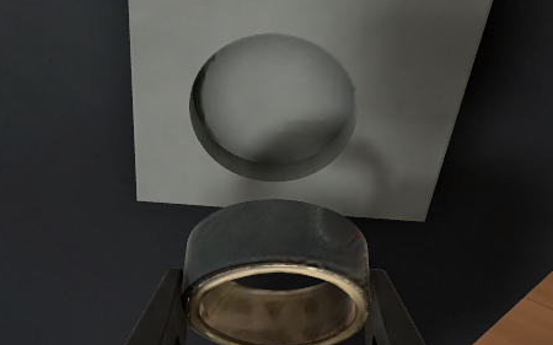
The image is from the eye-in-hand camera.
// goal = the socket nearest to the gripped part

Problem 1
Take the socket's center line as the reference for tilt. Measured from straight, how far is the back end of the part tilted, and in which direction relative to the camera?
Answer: 15.1°, away from the camera
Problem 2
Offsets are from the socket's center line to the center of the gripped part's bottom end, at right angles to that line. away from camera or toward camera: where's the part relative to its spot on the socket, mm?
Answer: away from camera, 17.5 mm
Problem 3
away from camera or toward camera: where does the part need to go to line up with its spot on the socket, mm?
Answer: toward camera, 17.5 mm
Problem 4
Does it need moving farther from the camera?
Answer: No.
